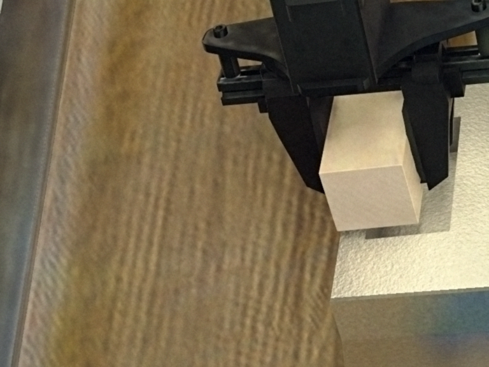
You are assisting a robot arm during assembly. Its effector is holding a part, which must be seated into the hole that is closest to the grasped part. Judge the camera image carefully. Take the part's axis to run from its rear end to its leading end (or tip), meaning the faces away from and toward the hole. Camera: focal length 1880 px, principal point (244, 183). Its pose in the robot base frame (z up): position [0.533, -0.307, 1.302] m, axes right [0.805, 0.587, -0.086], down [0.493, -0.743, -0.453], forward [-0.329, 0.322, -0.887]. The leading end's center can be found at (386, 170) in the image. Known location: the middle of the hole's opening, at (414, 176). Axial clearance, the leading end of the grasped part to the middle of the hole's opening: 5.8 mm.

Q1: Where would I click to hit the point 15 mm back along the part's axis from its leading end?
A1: (378, 140)
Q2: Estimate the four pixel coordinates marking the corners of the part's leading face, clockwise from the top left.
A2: (357, 120), (433, 113), (418, 225), (337, 231)
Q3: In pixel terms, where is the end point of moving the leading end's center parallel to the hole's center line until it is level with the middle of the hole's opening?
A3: (389, 182)
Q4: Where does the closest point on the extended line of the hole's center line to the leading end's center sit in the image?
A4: (411, 164)
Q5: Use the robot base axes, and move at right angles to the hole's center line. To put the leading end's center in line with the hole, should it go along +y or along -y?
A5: +y
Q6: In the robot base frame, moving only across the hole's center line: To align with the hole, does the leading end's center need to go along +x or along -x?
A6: +x
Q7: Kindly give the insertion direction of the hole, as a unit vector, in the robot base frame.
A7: [0.35, -0.19, -0.92]
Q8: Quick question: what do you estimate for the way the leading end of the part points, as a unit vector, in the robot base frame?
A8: [0.36, -0.20, -0.91]
